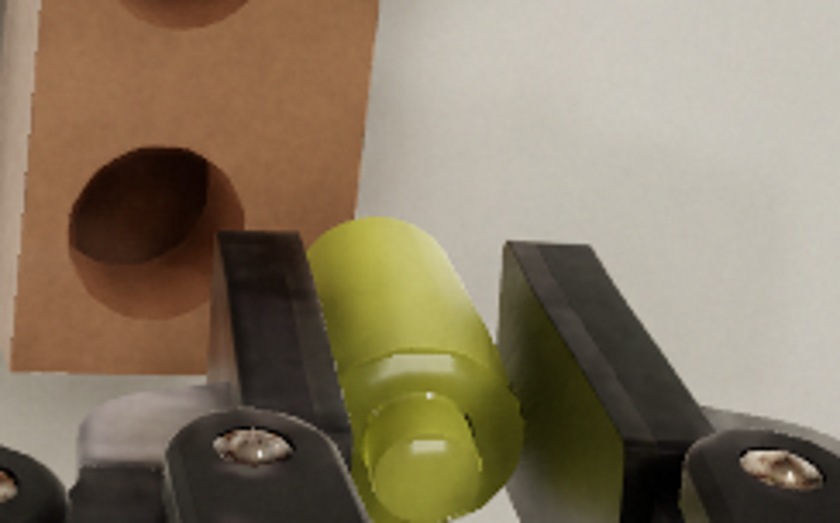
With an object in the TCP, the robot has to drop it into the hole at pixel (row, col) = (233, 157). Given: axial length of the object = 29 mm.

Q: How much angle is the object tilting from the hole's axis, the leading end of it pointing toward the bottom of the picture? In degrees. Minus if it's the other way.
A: -10

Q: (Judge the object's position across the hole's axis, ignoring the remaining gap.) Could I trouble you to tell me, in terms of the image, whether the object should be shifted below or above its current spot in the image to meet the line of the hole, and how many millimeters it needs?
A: Below, 4.3 mm

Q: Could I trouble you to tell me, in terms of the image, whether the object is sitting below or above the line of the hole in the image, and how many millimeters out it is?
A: Above, 4.3 mm

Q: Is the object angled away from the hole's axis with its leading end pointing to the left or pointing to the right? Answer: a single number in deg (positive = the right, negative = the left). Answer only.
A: 10
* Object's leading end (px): (373, 285)
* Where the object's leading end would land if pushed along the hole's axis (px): (290, 190)
